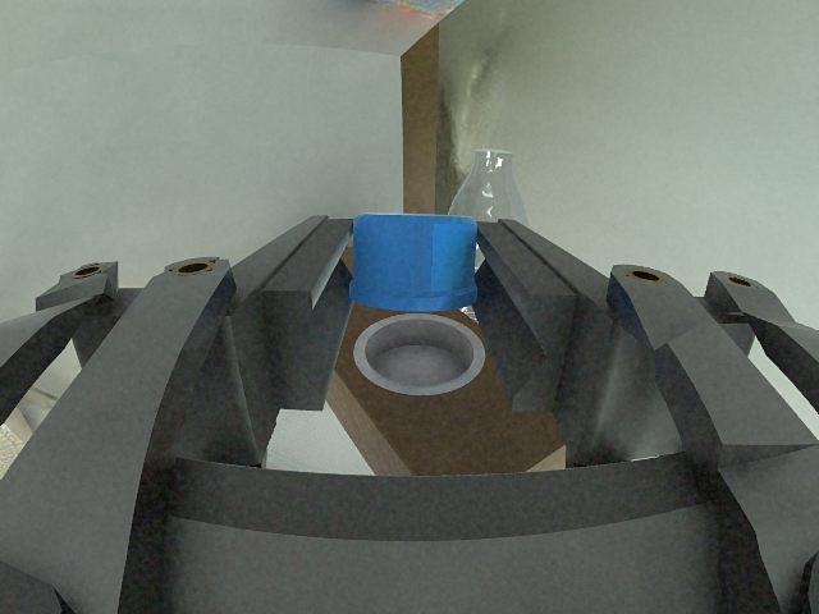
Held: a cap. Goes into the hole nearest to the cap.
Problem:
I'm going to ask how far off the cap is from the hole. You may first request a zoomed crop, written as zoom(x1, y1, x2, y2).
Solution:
zoom(110, 90, 610, 590)
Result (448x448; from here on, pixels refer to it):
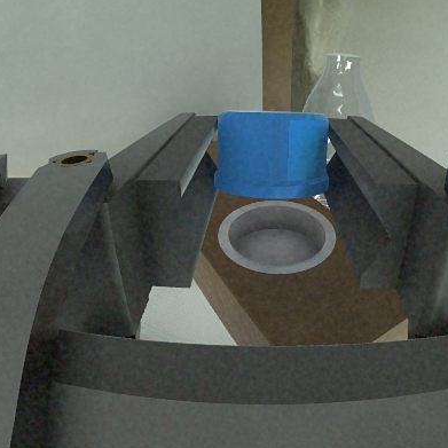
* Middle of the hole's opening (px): [277, 232]
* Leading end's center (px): [271, 184]
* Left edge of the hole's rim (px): [228, 231]
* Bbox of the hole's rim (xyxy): [228, 205, 325, 265]
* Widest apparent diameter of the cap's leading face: 114 px
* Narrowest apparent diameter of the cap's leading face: 25 px
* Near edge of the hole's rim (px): [276, 266]
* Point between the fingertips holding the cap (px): [270, 150]
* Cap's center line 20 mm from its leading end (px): [273, 114]
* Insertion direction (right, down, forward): [-0.01, 0.85, 0.53]
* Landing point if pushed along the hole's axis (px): [269, 268]
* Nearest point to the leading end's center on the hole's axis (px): [279, 154]
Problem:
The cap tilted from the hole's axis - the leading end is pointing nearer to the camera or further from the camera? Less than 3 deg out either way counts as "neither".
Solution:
Nearer
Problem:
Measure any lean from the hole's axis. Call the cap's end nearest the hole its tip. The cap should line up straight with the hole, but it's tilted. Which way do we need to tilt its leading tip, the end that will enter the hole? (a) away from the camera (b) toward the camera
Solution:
a
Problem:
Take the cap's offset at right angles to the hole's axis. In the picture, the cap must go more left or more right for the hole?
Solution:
More right
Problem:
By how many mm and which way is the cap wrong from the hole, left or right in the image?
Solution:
2.4 mm left
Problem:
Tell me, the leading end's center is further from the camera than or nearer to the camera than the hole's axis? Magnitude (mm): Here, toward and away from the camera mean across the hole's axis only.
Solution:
Nearer, 19.7 mm
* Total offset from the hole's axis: 19.8 mm
